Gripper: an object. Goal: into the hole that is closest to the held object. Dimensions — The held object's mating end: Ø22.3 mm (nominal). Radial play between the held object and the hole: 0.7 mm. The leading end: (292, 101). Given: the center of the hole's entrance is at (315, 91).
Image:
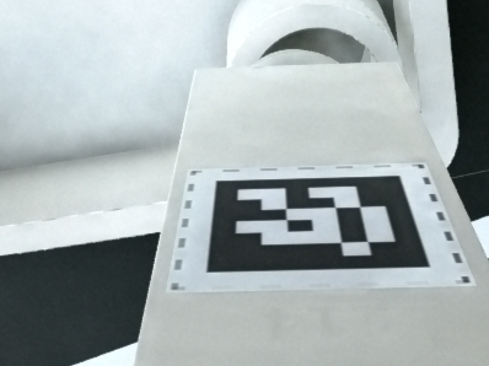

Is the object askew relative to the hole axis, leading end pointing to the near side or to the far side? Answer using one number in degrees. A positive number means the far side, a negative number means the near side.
5
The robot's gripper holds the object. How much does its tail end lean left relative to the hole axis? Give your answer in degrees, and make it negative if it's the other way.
0
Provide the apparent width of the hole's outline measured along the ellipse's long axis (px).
132
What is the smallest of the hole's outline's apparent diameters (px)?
121
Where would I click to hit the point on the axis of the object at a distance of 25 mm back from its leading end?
(297, 156)
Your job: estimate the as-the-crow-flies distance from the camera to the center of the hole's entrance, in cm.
17.5 cm
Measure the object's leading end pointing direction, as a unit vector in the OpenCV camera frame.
[0.03, -0.32, 0.95]
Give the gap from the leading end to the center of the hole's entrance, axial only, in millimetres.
4.3
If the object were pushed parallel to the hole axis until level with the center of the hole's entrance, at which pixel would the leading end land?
(291, 91)
